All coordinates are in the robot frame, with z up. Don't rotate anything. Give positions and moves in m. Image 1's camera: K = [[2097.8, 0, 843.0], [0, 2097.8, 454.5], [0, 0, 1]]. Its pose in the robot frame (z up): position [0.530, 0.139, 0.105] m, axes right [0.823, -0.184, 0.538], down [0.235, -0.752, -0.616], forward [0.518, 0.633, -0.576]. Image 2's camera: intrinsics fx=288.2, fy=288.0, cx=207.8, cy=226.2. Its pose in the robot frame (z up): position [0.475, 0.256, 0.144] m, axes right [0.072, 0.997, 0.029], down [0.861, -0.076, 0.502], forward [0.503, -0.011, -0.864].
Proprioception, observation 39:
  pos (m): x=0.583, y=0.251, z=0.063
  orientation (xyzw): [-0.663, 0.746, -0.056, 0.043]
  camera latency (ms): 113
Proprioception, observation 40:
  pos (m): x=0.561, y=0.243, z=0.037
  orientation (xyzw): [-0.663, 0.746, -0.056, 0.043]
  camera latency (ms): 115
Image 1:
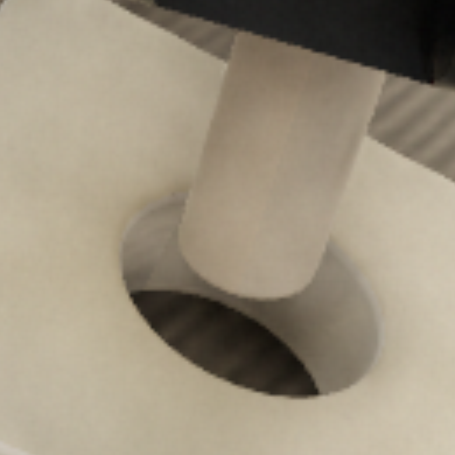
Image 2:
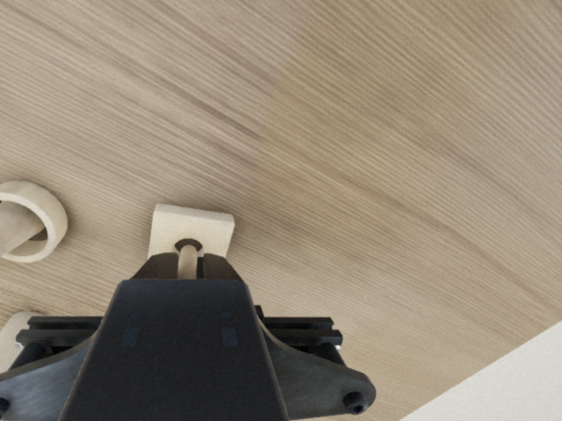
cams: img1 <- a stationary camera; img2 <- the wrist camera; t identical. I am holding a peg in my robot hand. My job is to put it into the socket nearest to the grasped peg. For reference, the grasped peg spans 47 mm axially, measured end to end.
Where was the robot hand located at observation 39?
x=0.583, y=0.251, z=0.063
